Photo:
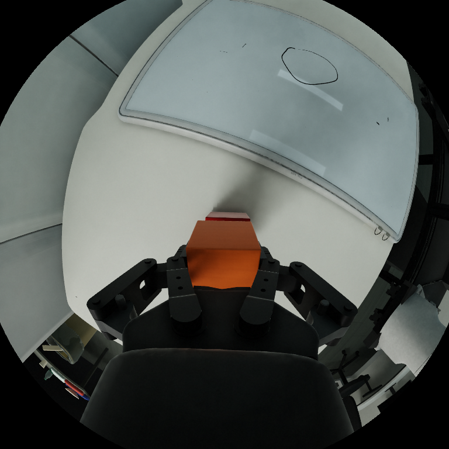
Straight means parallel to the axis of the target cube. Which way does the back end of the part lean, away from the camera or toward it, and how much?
Away from the camera, 11 degrees.
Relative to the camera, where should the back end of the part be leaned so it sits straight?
Toward the camera
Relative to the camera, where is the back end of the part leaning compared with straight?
Away from the camera
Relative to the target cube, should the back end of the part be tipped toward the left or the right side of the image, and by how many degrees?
Toward the left side, 2 degrees
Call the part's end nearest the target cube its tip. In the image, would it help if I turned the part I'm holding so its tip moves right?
Yes
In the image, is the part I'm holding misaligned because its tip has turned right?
No
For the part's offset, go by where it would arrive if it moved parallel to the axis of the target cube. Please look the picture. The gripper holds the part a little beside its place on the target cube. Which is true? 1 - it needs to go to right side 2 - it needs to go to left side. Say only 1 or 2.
1
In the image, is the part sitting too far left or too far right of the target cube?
Left
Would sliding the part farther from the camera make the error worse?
No
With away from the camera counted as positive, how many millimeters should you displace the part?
2.8 mm
